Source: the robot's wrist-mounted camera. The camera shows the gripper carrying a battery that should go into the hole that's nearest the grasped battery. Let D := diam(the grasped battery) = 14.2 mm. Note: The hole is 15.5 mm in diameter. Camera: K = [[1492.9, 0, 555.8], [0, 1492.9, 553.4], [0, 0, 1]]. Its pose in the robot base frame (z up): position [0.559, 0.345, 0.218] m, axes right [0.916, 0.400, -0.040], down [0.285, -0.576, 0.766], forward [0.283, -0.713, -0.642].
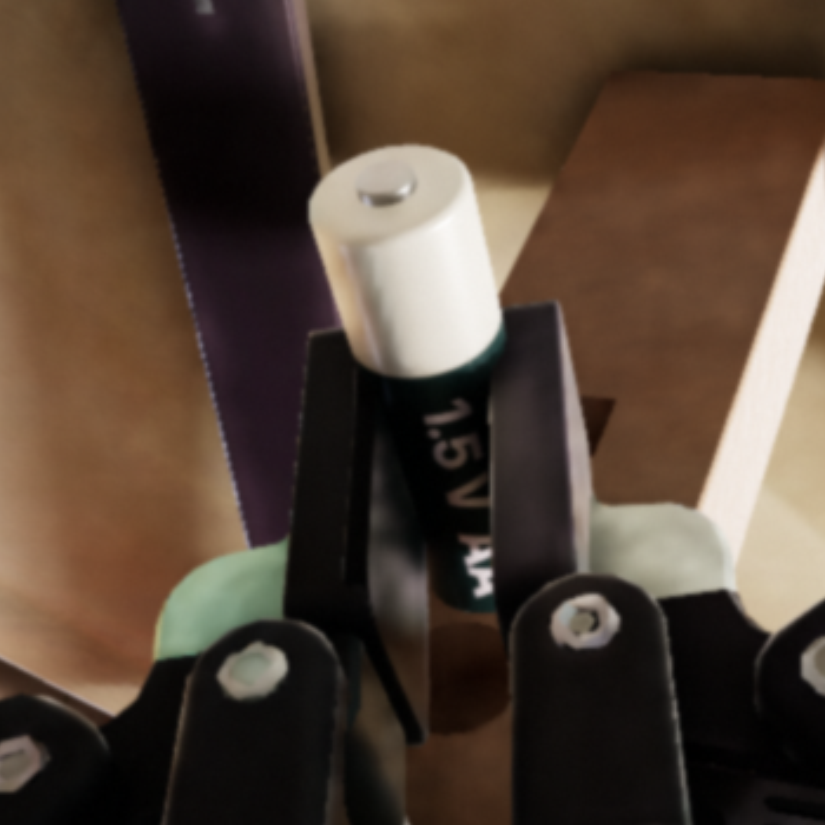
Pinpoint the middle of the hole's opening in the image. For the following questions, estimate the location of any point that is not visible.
x=455, y=676

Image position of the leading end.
x=492, y=570

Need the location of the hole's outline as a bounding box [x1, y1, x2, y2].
[388, 622, 522, 734]

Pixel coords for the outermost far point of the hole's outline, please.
x=440, y=625

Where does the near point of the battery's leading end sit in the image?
x=508, y=616

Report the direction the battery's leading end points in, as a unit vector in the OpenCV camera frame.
[0.15, 0.67, 0.73]

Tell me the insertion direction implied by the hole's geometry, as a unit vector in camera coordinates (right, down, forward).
[0.15, 0.64, 0.75]

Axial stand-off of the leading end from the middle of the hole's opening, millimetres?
12.3 mm

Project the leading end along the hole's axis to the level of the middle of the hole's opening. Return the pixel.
x=511, y=637

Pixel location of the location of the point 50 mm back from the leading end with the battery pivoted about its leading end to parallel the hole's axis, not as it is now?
x=382, y=192

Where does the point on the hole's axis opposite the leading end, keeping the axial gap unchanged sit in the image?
x=432, y=610

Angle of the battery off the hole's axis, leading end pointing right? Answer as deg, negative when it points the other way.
-1

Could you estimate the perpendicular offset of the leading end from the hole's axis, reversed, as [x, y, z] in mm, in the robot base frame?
[-5.3, -3.3, 5.1]

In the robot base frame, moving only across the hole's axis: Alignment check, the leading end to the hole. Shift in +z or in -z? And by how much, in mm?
+z, 5.1 mm

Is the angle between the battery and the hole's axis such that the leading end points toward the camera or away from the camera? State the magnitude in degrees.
Toward, 2 degrees

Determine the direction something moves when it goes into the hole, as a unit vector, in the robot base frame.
[0.53, -0.85, 0.00]

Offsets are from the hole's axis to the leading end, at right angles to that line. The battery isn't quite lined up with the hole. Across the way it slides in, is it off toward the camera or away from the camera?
away

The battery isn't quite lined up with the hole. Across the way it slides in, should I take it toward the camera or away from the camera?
toward

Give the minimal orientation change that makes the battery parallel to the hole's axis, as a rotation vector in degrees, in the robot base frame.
[2, 1, 0]
